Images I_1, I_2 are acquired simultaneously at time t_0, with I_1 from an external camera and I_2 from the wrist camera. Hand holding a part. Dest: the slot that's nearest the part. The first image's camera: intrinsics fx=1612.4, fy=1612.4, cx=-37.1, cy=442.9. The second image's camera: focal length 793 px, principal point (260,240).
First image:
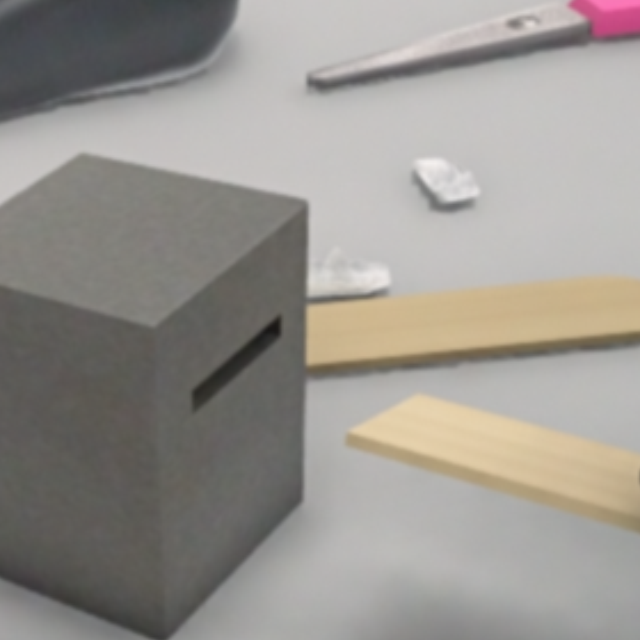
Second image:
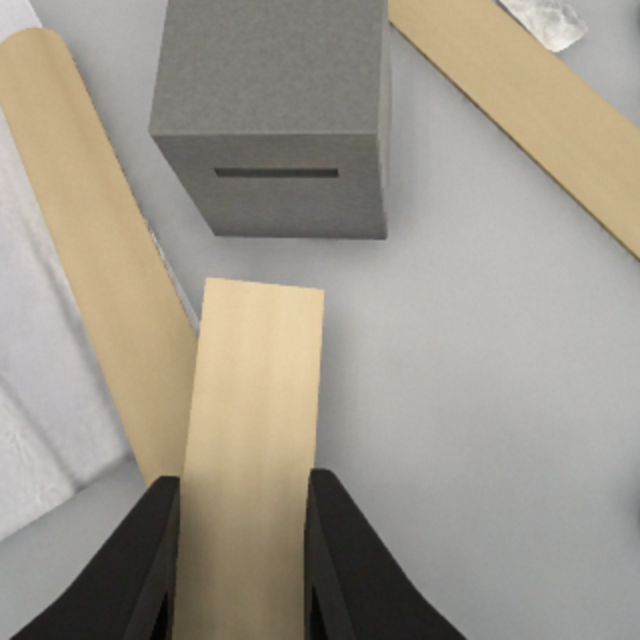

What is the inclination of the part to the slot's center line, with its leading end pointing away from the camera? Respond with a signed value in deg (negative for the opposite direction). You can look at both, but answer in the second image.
0
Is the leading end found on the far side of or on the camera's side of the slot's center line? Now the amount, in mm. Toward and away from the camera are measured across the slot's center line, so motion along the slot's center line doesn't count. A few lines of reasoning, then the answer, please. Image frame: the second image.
The second image: leading end at (264,284), slot at (276,173)
The first image: leading end at (383,418), slot at (238,362)
Let g be the gap along the axis, d the offset away from the second image's camera, and s the offset to the right in the second image
s ≈ -0.2 mm
In the second image it looks 17.9 mm out along the axis: 0.91 g + 0.42 d = 17.9
In the first image it looks 1.7 mm across the axis (down is positive): 0.92 d - 0.39 s = 1.7
Solving: g = 18.9 mm, d = 1.8 mm
=> Far side, 1.8 mm
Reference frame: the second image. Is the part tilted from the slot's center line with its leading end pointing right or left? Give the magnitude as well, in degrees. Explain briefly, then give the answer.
Leading end at (264,284)
30 mm back along its center line: (248,479)
If it were straight, that would be at (247,479)
The difference has a component of 0.7 px right
At about 6.8 px/mm, that's 0.7 / 6.8 = 0.1 mm
Its tail end leans asin(0.1 / 30) = 0° that way
=> 0°
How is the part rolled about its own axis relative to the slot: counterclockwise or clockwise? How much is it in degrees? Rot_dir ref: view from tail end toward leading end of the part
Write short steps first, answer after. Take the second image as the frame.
Across its leading end, its midline runs from (205,278) to (323,291)
Matched to the slot, that would run from (207,283) to (324,286)
So it's rolled about 15° clockwise
=> Clockwise, 15°
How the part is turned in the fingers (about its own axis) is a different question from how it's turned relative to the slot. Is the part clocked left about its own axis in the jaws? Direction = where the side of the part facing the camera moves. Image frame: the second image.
No
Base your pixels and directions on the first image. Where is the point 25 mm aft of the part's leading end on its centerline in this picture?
(606,482)
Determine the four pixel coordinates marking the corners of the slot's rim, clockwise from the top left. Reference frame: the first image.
(191,390), (281,313), (281,336), (192,415)
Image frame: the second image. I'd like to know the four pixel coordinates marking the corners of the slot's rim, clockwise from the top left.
(213,168), (337,168), (339,177), (218,177)
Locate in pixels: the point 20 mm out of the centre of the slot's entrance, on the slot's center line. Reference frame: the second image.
(266,288)
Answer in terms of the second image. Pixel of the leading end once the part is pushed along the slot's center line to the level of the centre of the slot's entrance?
(274,177)
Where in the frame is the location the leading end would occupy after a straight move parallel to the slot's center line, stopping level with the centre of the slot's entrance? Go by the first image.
(235,376)
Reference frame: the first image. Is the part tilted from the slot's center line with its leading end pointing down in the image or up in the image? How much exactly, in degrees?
0°
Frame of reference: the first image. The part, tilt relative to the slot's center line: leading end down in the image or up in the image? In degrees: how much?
0°
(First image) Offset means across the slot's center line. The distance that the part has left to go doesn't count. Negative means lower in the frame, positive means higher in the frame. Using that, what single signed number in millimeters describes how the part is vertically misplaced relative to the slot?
-1.7 mm
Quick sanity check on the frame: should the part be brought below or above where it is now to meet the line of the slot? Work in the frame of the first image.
Above
